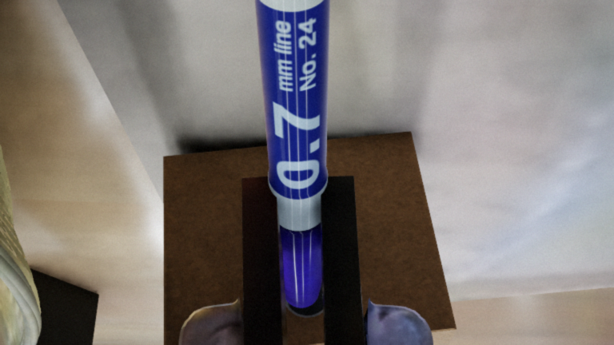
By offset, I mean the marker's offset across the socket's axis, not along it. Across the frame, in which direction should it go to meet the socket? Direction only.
right
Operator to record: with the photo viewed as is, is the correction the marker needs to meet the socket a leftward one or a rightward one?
Rightward
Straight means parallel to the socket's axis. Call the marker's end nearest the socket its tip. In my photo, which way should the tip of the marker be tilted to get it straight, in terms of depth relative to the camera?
Away from the camera
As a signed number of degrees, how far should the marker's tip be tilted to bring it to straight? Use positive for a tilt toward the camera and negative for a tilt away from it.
-3°
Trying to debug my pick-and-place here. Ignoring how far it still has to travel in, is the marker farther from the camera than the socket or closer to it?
Closer
